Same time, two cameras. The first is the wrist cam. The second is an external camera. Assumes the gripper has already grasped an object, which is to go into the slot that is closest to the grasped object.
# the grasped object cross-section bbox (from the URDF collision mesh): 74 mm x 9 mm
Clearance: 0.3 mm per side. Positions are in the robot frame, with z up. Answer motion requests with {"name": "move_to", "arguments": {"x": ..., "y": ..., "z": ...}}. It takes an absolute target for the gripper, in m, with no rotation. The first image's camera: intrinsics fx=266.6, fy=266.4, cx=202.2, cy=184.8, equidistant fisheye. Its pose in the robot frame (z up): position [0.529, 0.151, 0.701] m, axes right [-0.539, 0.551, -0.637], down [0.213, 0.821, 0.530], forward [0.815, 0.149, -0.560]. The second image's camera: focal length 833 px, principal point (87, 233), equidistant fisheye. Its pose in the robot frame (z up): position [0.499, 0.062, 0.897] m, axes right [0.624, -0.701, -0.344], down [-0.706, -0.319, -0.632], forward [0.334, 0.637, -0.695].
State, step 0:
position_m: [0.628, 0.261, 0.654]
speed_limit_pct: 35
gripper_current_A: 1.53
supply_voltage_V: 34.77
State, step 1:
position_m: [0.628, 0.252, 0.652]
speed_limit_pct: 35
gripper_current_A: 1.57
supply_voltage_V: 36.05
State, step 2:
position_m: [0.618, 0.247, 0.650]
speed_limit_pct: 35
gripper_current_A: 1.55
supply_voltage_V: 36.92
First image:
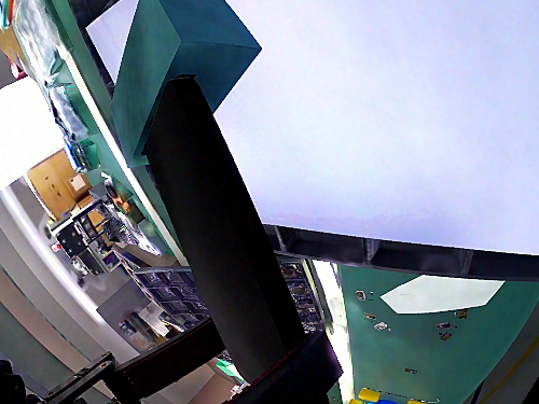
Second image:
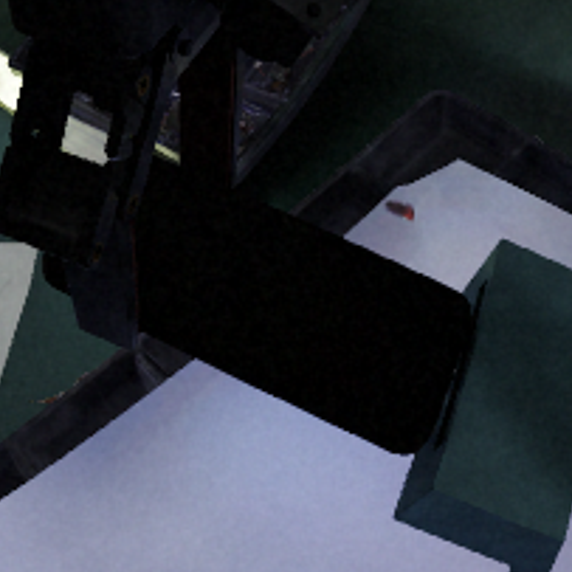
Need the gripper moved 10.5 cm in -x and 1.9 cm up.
{"name": "move_to", "arguments": {"x": 0.513, "y": 0.247, "z": 0.669}}
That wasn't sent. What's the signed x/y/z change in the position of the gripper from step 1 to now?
[-0.010, -0.005, -0.002]
